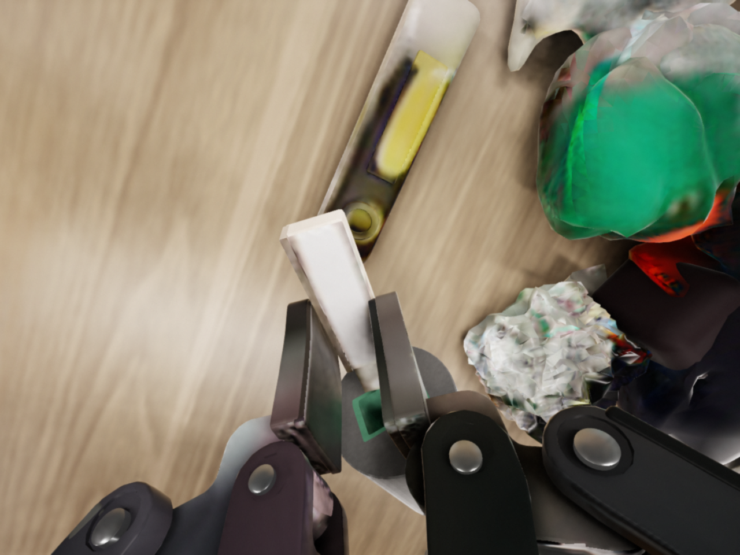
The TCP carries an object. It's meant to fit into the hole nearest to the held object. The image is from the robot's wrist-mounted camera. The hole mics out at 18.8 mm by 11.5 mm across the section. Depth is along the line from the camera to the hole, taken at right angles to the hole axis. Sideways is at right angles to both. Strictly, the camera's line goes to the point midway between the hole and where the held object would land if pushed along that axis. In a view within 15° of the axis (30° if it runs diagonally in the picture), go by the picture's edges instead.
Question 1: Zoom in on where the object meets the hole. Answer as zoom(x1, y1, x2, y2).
zoom(240, 240, 480, 480)
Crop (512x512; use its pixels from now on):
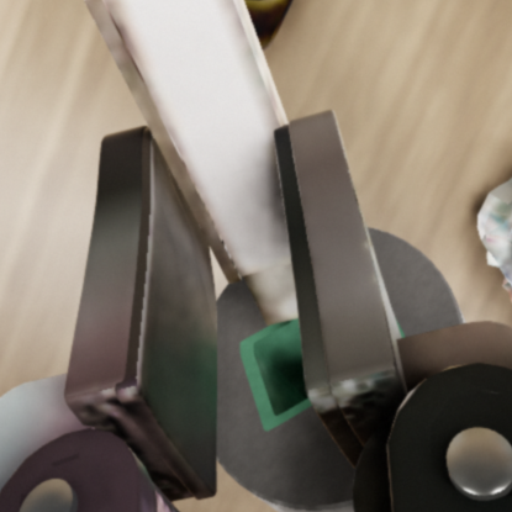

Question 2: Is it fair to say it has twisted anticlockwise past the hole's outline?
No

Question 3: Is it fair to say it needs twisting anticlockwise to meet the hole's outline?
Yes

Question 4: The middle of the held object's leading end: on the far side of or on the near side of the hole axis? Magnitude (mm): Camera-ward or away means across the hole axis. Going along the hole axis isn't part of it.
Far side, 6.3 mm

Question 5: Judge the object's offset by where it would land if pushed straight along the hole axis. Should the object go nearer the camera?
Yes

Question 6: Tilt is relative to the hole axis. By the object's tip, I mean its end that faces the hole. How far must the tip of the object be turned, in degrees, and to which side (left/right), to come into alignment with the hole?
9 degrees, right

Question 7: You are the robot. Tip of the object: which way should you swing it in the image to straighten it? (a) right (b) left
a

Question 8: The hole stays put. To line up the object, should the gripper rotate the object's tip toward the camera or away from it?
Rotate the tip 5° away from the camera.

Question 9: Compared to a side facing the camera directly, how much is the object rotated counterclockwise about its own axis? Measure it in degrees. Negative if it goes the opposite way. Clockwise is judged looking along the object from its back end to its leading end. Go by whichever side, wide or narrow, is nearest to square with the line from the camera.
-13
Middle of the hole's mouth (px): (320, 347)
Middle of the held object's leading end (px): (302, 305)
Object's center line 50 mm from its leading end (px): (183, 27)
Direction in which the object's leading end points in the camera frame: [0.28, 0.78, 0.57]
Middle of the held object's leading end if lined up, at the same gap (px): (317, 343)
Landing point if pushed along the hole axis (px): (305, 308)
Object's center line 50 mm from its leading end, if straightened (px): (133, 84)
